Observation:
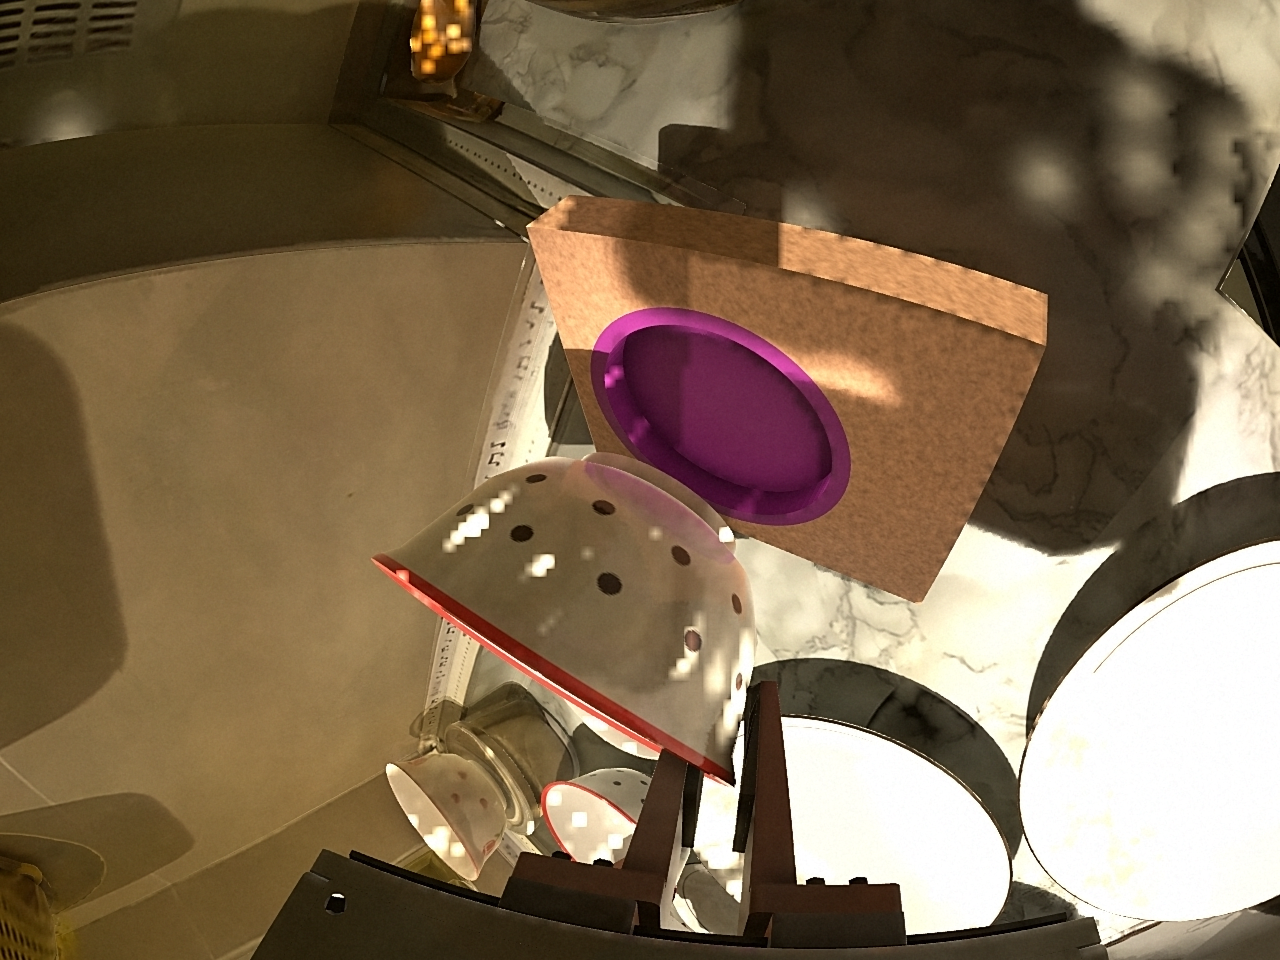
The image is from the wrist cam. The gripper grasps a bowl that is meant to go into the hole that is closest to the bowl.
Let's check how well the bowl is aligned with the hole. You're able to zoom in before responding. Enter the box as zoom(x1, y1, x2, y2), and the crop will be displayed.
zoom(360, 170, 950, 760)
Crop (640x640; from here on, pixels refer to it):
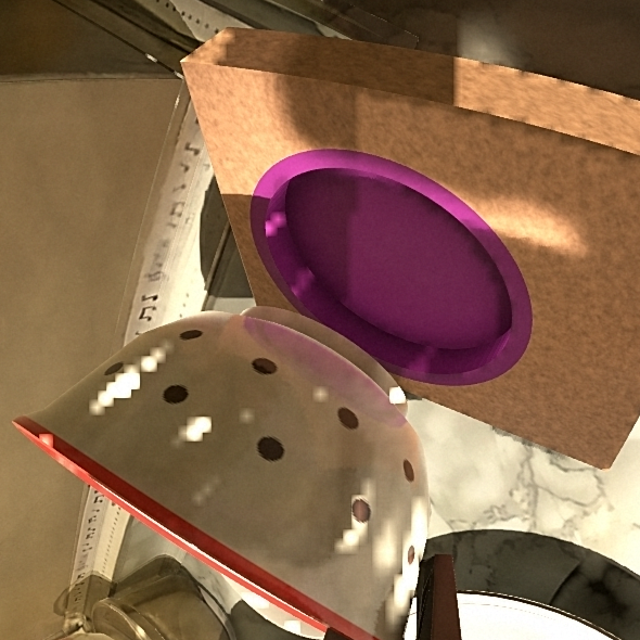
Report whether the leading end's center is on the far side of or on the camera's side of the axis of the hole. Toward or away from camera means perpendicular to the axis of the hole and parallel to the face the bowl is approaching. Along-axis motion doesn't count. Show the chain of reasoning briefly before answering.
Leading end at (320, 370), hole at (381, 282)
Gap along the axis ≈ 25.0 mm
Pushed straight in, it lands at (363, 307)
Its miss has a component of 30.7 px away from the camera
Scale that way ≈ 1.97 px/mm
Offset = 30.7 / 1.97 = 15.6 mm
So: Far side
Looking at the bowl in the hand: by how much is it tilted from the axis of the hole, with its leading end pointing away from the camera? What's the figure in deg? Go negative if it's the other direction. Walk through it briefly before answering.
If it were straight, the bowl would be seen about 64° from end-on
It's seen about 69° from end-on
Its tail end leans 69 - 64 = 5° away from the camera, so its leading end points towards the camera
So: -5
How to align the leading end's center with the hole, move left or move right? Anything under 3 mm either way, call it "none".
none
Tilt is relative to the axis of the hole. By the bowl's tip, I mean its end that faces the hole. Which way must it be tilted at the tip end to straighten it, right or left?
right
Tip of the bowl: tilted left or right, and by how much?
Left by 2°
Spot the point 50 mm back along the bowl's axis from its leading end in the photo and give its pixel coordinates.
(222, 524)
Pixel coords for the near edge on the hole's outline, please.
(435, 201)
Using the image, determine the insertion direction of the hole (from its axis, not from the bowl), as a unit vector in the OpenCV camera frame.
[0.52, -0.72, 0.46]
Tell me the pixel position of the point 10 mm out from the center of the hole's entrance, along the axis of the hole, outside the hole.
(364, 307)
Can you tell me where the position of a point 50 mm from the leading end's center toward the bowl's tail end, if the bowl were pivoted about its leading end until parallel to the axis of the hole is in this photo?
(217, 519)
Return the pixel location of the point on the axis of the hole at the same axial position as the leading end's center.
(336, 348)
